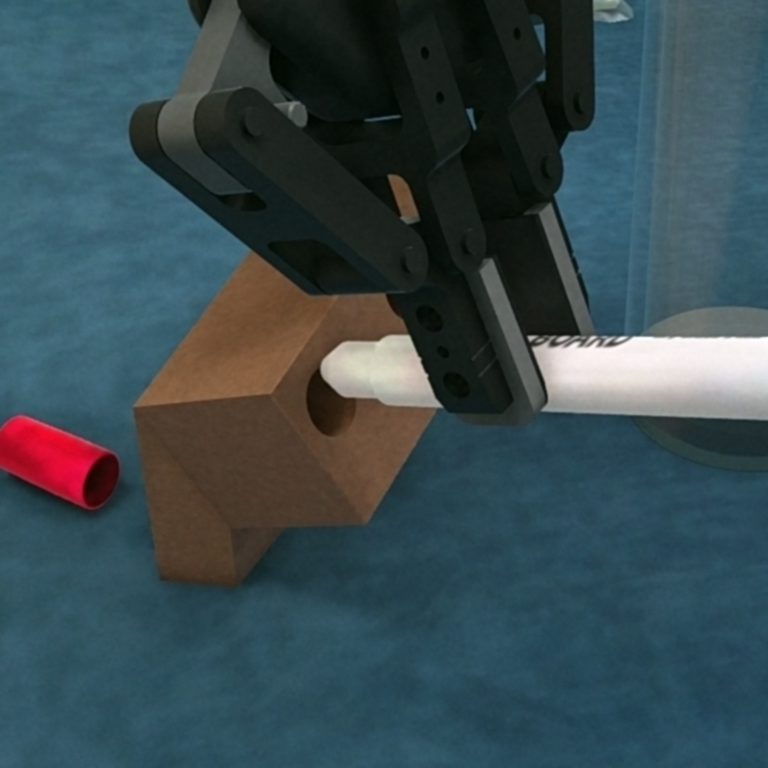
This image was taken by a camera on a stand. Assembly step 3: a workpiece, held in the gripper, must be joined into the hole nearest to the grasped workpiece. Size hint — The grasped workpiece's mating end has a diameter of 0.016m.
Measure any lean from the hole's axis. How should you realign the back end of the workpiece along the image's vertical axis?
Tilt it up
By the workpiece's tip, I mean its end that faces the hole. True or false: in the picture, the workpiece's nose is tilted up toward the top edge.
True
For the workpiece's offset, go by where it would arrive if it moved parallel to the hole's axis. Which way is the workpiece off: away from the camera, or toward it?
toward
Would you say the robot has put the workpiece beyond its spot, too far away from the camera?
No
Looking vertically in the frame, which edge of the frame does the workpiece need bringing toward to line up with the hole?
The bottom edge
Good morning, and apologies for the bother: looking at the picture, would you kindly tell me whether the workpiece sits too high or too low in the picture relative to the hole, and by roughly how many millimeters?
Too high, by 7.5 mm
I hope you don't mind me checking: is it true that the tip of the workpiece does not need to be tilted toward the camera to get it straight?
Yes
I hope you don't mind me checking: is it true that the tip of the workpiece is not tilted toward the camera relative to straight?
No
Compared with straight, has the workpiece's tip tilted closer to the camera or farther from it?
Closer to the camera.
